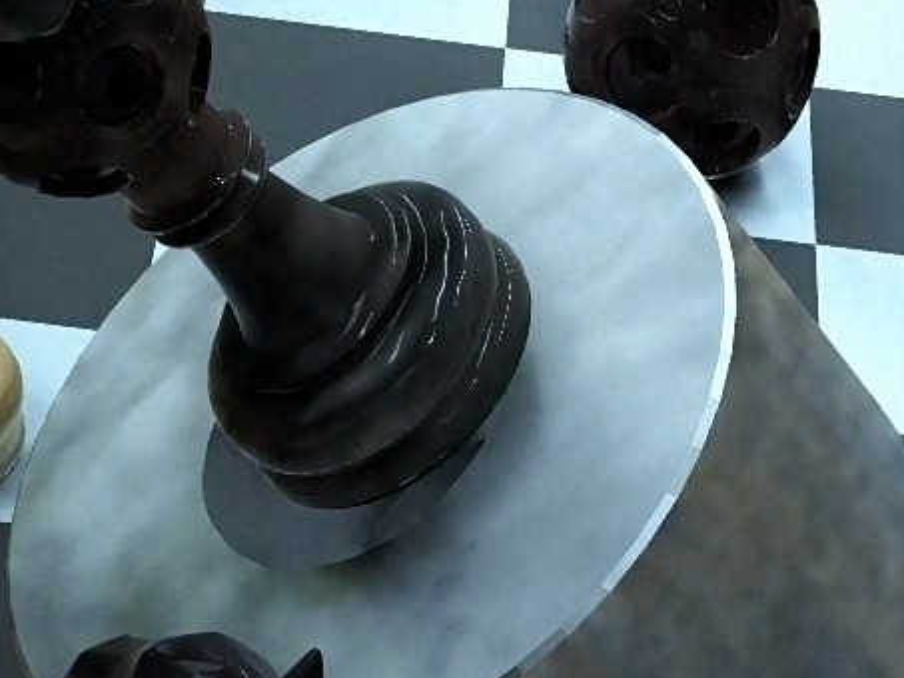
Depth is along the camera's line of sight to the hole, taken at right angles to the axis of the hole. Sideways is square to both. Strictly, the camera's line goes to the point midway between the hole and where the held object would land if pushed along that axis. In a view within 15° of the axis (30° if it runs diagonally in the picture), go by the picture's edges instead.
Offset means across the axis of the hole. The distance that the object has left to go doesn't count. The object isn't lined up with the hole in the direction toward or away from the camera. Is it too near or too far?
Too near
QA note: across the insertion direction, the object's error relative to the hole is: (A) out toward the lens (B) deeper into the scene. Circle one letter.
A
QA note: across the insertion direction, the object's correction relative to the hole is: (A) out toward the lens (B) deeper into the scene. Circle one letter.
B
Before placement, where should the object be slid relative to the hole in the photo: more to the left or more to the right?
It should be slid more to the left.
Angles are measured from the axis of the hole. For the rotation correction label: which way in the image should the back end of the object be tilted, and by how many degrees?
Right, 3.2°
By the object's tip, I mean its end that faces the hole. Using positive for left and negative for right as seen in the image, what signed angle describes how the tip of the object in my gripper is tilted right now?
-3.2°
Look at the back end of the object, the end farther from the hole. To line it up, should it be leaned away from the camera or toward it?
Toward it
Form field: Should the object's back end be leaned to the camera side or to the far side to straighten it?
The back end should be leaned 5.1° to the camera side.
